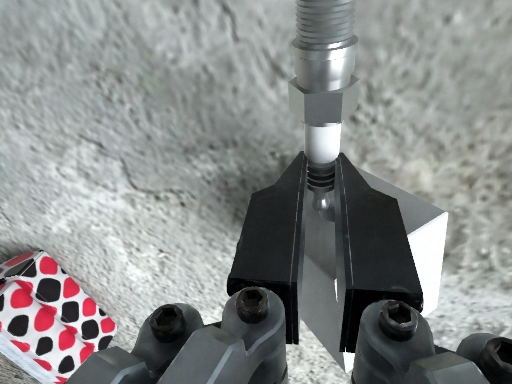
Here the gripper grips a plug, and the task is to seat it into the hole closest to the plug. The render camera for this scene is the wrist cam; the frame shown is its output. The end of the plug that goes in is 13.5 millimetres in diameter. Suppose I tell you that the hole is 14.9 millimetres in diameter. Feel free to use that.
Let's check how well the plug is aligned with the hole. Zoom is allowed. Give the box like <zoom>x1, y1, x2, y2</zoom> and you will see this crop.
<zoom>230, 80, 460, 310</zoom>
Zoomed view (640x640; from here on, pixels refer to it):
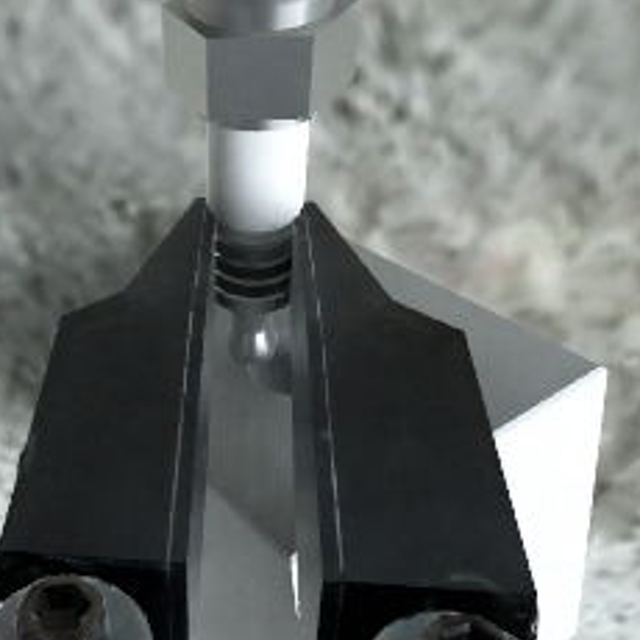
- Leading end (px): [251, 349]
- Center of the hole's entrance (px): [307, 358]
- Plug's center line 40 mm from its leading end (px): [258, 41]
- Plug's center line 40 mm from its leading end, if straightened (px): [208, 33]
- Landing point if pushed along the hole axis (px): [254, 377]
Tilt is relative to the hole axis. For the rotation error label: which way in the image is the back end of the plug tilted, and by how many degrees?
Right, 6.8°
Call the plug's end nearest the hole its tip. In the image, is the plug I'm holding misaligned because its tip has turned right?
No
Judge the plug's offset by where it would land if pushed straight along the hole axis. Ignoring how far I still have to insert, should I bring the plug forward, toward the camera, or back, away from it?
I should bring it back.
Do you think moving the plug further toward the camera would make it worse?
Yes
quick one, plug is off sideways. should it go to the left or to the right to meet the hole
to the right
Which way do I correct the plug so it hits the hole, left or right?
right
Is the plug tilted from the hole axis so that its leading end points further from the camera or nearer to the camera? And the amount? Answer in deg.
Further, 5.3°
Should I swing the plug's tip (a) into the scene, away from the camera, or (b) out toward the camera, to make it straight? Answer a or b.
b
